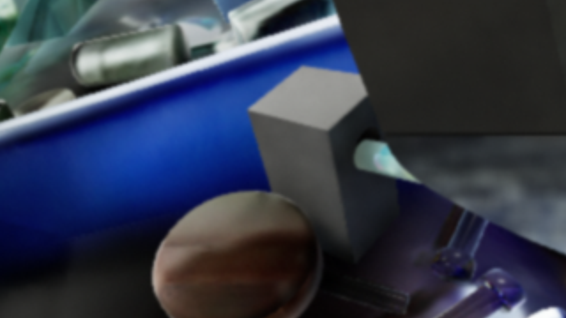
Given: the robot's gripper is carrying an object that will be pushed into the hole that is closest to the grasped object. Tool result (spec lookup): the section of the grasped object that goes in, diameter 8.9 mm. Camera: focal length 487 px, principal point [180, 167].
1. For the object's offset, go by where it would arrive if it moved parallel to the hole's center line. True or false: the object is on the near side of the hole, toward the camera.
True
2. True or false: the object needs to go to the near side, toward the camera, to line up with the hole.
False
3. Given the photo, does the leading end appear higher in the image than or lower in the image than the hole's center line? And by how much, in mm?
2.3 mm lower
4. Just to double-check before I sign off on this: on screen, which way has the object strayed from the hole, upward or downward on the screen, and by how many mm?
Downward, 2.3 mm
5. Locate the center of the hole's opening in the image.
[367, 147]
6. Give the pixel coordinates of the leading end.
[363, 154]
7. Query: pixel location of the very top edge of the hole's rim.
[374, 126]
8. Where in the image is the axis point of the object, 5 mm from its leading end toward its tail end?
[378, 157]
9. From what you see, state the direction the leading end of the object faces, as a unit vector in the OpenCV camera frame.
[-0.58, -0.21, 0.79]
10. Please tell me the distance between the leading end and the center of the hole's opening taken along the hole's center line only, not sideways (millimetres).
2.7
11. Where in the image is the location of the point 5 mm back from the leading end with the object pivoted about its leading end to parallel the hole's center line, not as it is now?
[379, 158]
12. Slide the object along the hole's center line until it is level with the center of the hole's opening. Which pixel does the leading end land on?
[355, 152]
